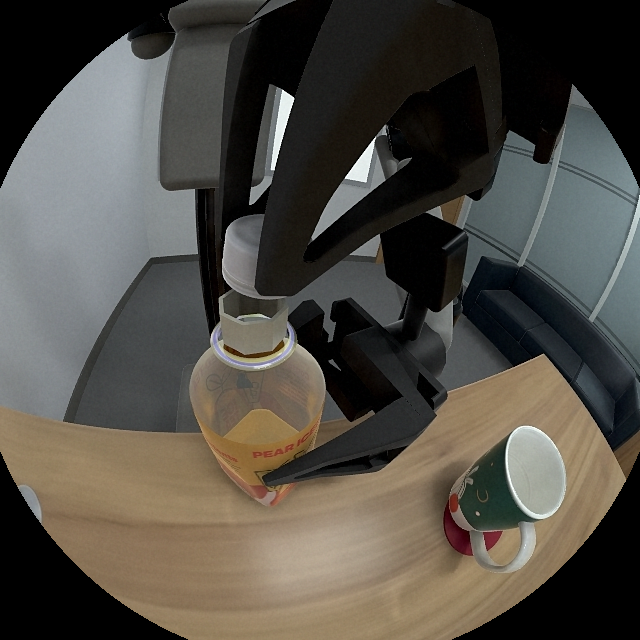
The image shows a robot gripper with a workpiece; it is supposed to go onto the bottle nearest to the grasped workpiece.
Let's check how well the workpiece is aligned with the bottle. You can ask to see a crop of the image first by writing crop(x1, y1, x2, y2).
crop(190, 190, 350, 350)
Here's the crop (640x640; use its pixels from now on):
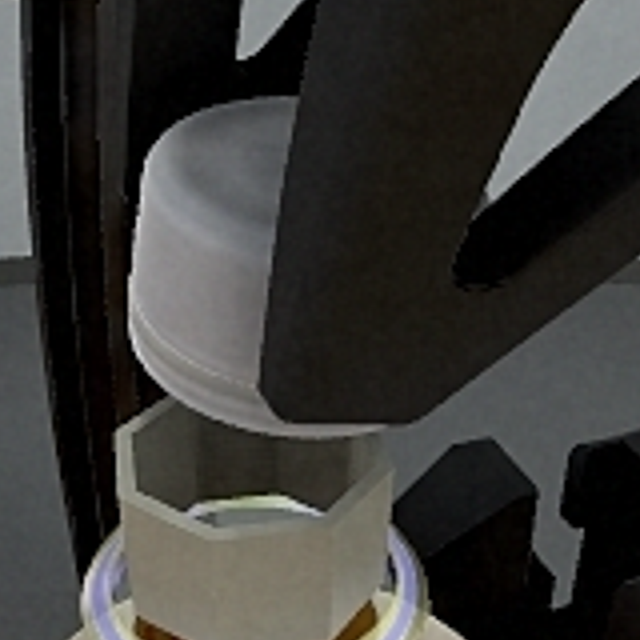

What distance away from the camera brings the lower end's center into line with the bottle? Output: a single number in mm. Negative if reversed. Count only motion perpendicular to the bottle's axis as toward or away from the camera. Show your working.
Lower end at [295, 322], bottle at [250, 448]
Gap along the axis ≈ 5.8 mm
Pushed straight on, it lands at [294, 378]
Its miss has a component of 70.1 px away from the camera
Scale that way ≈ 6.09 px/mm
Offset = 70.1 / 6.09 = 11.5 mm
Answer: -11.5

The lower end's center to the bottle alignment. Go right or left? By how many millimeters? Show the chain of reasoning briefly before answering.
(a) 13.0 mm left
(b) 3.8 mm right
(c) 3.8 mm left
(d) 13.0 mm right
Lower end at [295, 322], bottle at [250, 448]
Gap along the axis ≈ 5.8 mm
Pushed straight on, it lands at [294, 378]
Its miss has a component of 42.9 px right
Scale that way ≈ 11.38 px/mm
Offset = 42.9 / 11.38 = 3.8 mm
Answer: c

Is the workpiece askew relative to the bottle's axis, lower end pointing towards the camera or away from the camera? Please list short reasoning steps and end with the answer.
If it were straight, the workpiece would be seen about 63° from end-on
It's seen about 54° from end-on
Its back end leans 63 - 54 = 9° towards the camera, so its lower end points away from the camera
Answer: Away

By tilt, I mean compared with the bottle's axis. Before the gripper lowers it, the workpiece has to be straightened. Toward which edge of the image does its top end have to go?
Left

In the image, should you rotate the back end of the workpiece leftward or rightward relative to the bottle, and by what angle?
Leftward, 5°

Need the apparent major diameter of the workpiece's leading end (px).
331 px

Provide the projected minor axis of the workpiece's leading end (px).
202 px

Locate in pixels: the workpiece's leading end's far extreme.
[298, 235]

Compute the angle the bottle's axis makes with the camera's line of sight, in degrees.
56°

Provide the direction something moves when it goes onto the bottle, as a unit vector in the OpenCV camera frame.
[-0.15, 0.78, 0.60]

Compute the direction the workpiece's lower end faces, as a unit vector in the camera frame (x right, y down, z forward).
[-0.27, 0.66, 0.70]
